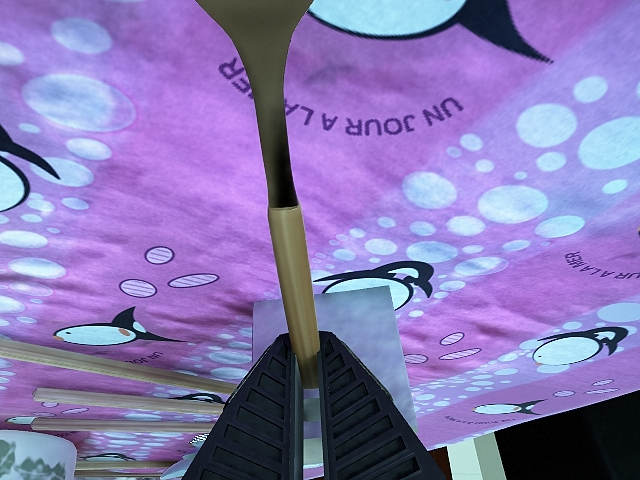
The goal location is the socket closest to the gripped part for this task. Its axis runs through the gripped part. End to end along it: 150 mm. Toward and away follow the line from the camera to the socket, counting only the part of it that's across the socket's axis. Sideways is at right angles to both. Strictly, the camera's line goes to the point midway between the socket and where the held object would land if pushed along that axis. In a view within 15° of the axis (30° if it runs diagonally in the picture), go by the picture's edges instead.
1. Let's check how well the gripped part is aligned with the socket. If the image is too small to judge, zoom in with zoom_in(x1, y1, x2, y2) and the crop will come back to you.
zoom_in(250, 340, 370, 460)
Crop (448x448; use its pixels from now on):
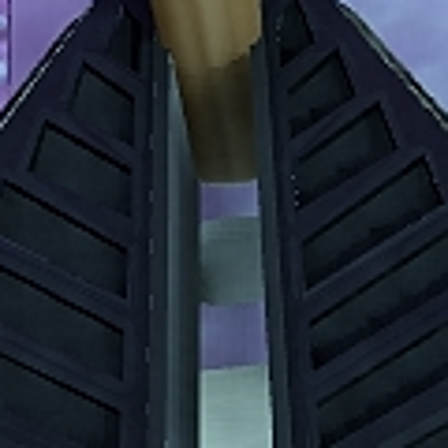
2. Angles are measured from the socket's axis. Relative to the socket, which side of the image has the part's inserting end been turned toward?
Left
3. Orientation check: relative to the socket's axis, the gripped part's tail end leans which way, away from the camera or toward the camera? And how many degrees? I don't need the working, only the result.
1° away
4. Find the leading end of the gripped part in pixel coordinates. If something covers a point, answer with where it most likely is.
(231, 164)
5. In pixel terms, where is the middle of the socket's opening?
(232, 260)
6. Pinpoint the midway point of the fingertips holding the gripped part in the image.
(221, 70)
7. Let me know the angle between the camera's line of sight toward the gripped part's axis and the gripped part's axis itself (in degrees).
22
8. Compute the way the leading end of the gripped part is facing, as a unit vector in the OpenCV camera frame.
[0.05, 0.65, 0.76]
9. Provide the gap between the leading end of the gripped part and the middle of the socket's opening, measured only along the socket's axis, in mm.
25.6
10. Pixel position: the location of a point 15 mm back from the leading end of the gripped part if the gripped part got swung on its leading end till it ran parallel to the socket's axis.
(202, 98)
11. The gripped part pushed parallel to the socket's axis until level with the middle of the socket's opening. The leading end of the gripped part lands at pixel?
(271, 253)
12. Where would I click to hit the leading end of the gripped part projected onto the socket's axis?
(186, 172)
